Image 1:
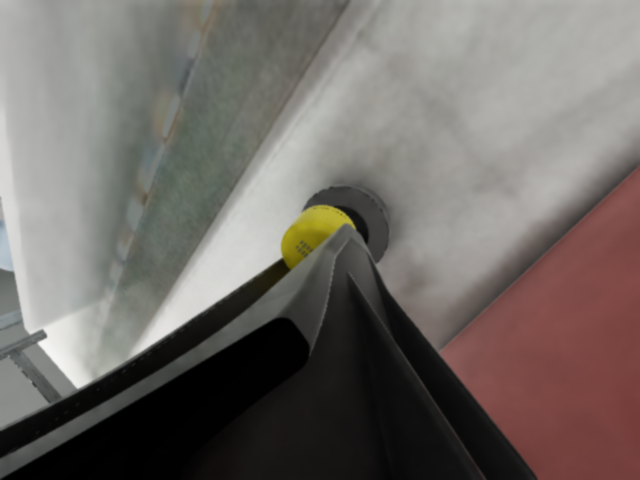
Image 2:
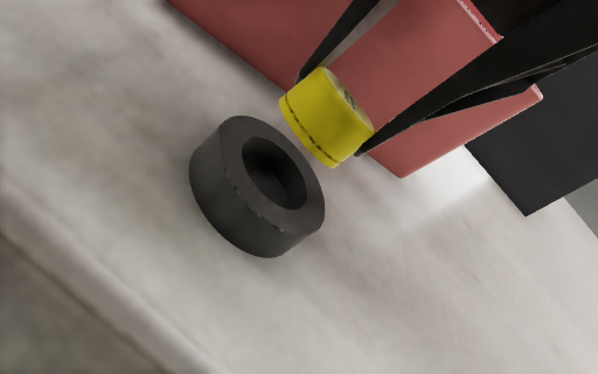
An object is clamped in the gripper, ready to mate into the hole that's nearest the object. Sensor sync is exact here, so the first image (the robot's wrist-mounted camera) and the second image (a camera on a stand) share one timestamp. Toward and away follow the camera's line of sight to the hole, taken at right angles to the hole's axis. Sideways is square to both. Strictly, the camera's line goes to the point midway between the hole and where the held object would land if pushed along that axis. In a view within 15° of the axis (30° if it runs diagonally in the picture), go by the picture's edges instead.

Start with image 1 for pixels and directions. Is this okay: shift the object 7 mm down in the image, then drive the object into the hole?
No. Tilt the object's tail end 6° left and 10° up in the image, pivoting on its leading end. Then make that move, and slide it straight in.
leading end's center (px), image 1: (325, 235)
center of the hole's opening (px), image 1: (339, 234)
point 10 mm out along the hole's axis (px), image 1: (334, 239)
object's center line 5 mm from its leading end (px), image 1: (322, 240)
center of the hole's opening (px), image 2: (275, 172)
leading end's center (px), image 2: (307, 133)
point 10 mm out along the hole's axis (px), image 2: (292, 158)
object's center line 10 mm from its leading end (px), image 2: (328, 116)
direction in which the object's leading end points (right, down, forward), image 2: [-0.75, 0.58, 0.31]
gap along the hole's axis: 25 mm
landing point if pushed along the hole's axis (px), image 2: (263, 170)
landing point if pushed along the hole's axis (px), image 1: (339, 222)
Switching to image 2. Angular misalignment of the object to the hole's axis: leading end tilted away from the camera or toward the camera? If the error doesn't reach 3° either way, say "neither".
toward
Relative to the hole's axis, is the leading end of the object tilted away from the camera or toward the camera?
toward
